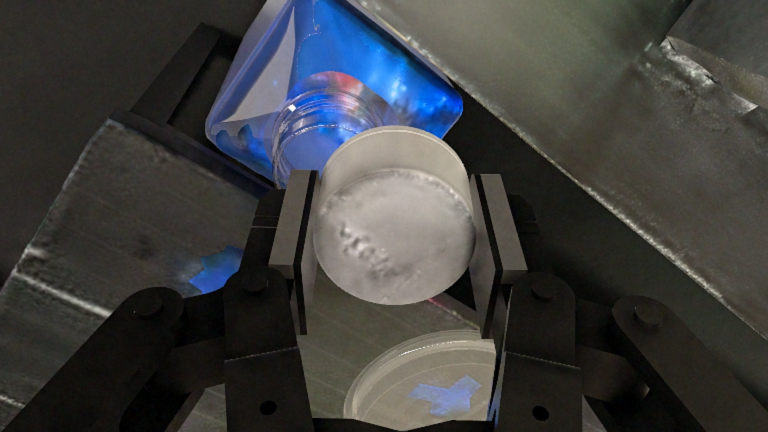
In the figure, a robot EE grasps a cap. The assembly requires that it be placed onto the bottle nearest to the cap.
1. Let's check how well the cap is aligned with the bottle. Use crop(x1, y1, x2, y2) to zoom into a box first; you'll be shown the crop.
crop(170, 0, 520, 350)
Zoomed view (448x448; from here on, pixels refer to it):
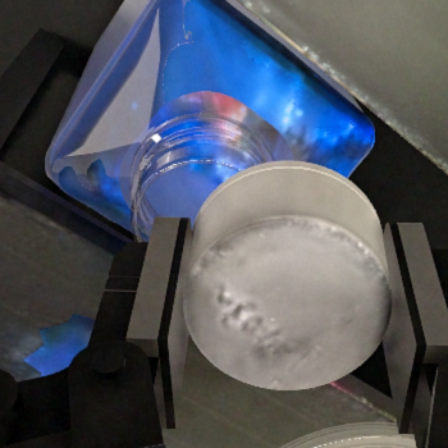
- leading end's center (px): (286, 250)
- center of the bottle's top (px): (204, 225)
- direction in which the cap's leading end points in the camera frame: [0.01, -0.52, 0.86]
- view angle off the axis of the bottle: 27 degrees
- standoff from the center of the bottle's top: 17.7 mm
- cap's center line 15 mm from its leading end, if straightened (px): (295, 286)
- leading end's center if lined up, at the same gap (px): (205, 262)
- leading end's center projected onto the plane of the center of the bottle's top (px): (278, 213)

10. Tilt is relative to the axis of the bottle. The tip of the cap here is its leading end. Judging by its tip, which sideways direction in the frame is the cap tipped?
Right

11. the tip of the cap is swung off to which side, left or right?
right
